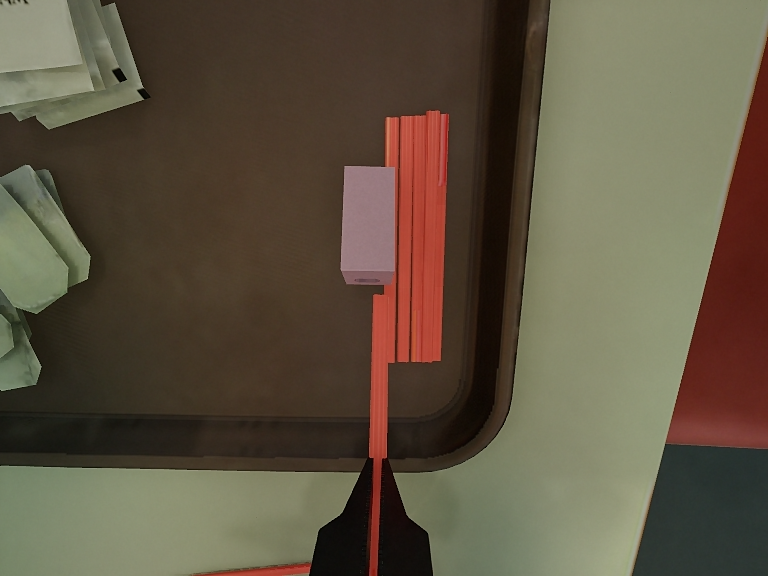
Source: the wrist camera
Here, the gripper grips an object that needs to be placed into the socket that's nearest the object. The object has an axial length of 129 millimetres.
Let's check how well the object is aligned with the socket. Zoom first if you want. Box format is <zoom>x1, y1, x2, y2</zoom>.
<zoom>330, 260, 430, 360</zoom>
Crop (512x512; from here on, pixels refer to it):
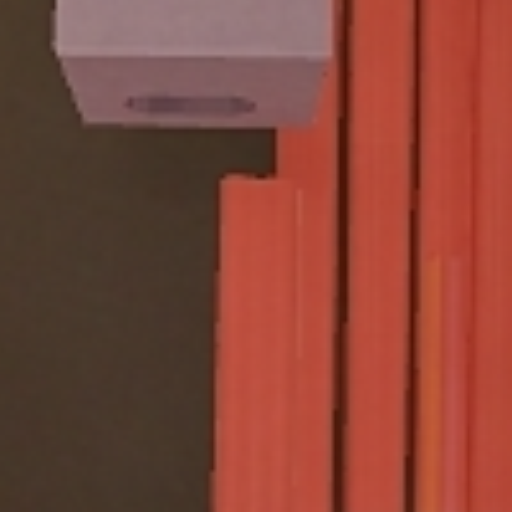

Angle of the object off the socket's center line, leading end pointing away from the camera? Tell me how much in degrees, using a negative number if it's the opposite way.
7

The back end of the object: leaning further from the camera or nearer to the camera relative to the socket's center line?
nearer

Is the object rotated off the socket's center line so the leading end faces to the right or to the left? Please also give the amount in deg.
right, 1 deg

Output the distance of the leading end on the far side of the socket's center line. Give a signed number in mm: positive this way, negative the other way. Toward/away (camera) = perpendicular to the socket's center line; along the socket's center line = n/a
7

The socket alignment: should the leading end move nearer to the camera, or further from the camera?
nearer

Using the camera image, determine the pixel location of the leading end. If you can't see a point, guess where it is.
(260, 181)

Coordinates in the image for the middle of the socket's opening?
(189, 105)

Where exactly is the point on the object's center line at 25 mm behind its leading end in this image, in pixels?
(255, 478)

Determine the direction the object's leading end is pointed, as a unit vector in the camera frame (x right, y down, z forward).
[0.01, -0.95, 0.33]

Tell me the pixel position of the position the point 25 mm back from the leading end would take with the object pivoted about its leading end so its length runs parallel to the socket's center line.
(257, 481)

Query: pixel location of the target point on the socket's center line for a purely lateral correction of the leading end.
(188, 165)

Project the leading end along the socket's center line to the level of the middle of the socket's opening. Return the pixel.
(261, 124)
